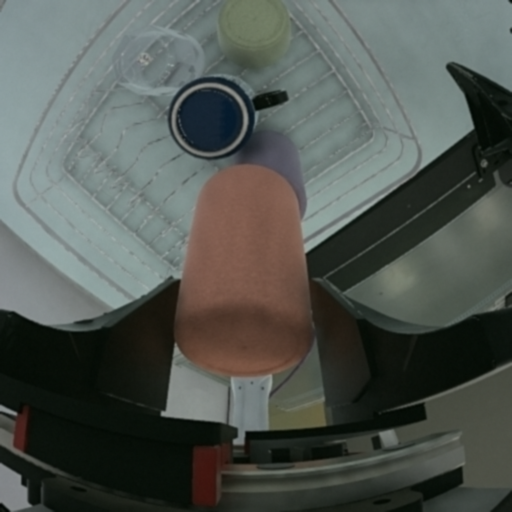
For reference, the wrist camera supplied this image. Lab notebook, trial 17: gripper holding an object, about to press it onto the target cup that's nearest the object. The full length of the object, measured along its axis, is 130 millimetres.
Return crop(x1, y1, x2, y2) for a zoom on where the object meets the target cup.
crop(130, 120, 410, 400)
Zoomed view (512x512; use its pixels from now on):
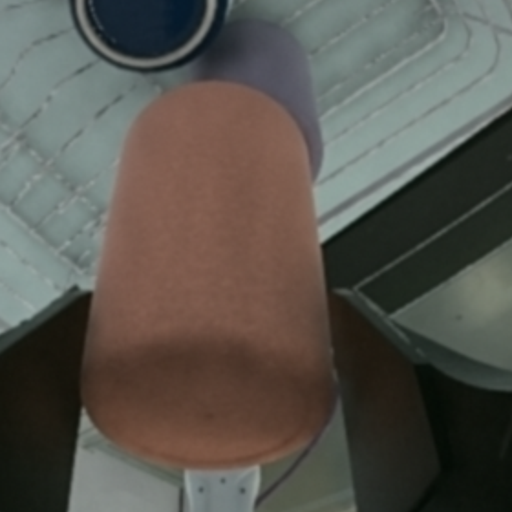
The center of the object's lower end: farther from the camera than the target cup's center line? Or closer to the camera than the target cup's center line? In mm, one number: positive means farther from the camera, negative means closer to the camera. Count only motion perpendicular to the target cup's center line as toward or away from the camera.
3
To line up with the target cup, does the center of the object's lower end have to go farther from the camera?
no
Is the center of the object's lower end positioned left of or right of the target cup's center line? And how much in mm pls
21 mm left
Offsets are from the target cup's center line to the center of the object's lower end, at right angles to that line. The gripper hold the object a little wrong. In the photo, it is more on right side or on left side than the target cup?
Left side
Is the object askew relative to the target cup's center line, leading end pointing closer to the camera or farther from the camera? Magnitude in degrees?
0°
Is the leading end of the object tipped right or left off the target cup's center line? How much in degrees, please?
1° left
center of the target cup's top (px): (259, 160)
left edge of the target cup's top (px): (195, 162)
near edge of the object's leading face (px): (209, 80)
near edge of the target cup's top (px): (259, 100)
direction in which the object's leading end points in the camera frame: [-0.01, -0.60, 0.80]
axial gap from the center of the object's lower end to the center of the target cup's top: 4 mm
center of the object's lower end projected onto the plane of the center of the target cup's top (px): (214, 166)
